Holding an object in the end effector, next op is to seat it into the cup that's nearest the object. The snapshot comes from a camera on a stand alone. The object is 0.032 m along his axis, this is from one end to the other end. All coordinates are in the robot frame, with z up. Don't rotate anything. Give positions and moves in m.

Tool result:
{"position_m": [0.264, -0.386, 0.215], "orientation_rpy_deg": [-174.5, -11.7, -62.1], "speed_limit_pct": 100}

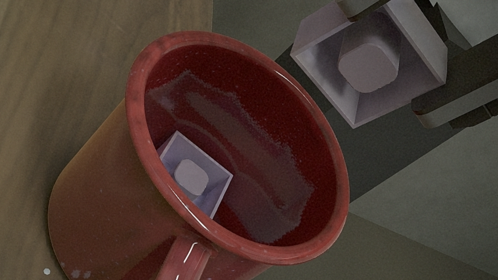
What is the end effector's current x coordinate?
0.264

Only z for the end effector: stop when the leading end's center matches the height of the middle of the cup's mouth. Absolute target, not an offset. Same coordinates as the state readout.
[0.264, -0.386, 0.177]

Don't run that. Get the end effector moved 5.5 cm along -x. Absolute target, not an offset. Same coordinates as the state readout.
[0.209, -0.386, 0.215]

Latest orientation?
[-174.5, -11.7, -62.1]
